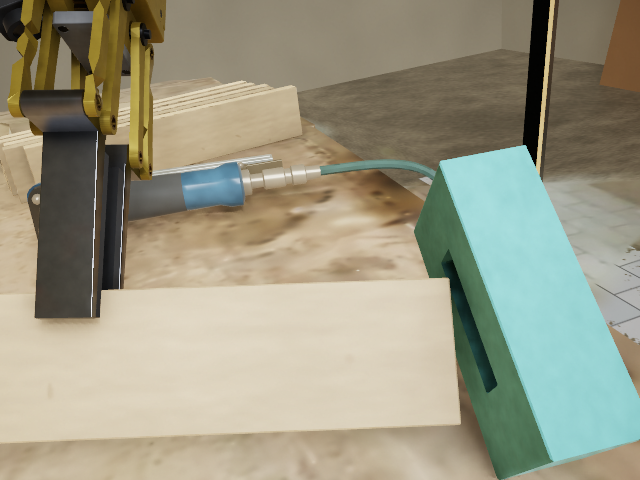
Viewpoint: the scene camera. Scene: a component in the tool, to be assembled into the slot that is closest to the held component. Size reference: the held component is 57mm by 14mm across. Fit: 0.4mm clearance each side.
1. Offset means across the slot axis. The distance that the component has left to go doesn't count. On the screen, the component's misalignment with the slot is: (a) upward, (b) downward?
(b) downward
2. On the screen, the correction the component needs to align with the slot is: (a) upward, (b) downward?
(a) upward
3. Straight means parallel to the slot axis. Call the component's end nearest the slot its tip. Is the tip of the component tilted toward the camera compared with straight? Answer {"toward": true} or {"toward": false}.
{"toward": true}
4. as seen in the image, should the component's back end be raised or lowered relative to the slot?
it should be lowered.
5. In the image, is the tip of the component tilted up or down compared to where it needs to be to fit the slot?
down
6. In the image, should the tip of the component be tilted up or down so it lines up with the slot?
up
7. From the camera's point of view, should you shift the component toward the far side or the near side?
The near side
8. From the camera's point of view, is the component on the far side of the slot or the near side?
The far side
